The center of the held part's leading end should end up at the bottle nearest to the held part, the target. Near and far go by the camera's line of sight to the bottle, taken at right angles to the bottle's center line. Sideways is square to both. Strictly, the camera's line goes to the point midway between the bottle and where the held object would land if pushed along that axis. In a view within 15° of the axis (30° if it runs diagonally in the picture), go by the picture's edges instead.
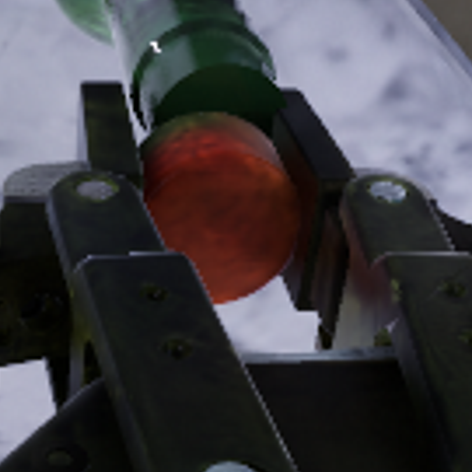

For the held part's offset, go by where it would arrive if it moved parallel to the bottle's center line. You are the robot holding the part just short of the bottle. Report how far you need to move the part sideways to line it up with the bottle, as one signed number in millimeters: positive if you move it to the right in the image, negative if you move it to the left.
+6.1 mm

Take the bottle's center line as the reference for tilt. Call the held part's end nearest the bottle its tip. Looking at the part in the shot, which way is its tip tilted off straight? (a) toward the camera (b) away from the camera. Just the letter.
b

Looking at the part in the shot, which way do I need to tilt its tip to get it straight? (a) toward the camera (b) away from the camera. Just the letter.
a

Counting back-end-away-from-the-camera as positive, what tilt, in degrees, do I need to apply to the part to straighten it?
5 degrees

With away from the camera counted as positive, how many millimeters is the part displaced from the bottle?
5.2 mm

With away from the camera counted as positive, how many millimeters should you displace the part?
-5.2 mm
